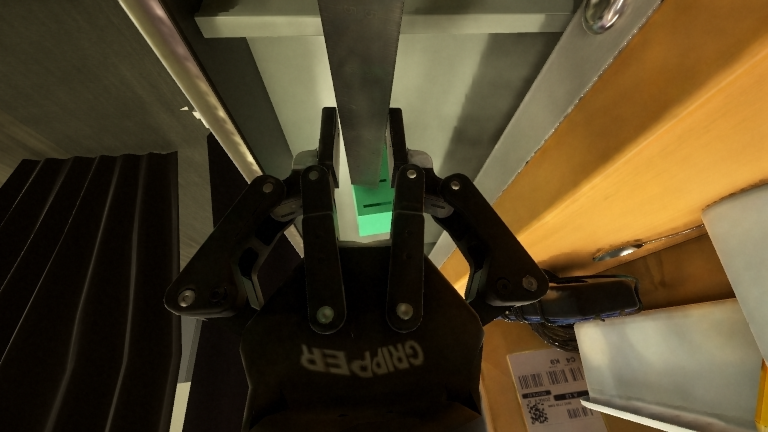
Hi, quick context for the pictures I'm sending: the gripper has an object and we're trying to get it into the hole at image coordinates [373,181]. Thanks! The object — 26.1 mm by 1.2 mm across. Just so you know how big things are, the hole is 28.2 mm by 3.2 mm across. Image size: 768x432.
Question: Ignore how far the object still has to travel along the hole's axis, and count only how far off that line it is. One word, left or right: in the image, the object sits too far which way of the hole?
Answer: left
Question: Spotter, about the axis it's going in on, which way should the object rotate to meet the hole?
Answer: Counterclockwise
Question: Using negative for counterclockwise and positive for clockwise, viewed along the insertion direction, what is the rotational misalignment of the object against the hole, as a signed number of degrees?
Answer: +20°
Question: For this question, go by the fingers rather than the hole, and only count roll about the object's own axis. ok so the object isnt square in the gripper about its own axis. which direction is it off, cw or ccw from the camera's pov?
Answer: cw
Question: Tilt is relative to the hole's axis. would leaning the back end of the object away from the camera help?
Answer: yes
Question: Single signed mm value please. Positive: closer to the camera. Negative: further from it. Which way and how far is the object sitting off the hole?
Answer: 13.2
